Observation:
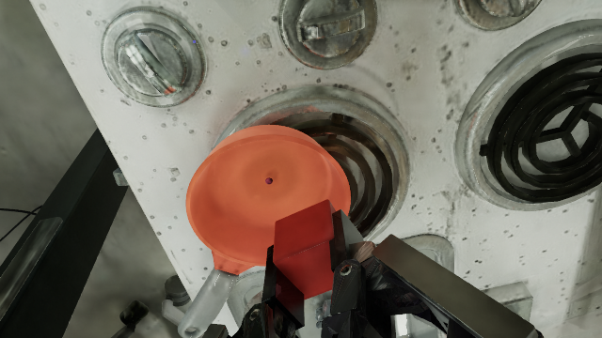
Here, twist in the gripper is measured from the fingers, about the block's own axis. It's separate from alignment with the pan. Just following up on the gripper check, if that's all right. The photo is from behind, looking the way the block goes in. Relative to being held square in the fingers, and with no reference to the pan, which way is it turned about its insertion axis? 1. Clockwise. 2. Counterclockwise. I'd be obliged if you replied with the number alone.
1
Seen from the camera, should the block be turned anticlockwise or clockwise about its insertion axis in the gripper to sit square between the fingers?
Anticlockwise
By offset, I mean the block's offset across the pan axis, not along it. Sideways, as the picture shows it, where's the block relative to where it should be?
Too far right
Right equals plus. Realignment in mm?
-21.6 mm
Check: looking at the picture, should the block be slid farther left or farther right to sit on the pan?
Farther left
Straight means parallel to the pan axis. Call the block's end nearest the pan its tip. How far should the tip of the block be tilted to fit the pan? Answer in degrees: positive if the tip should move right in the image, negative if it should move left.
-5°
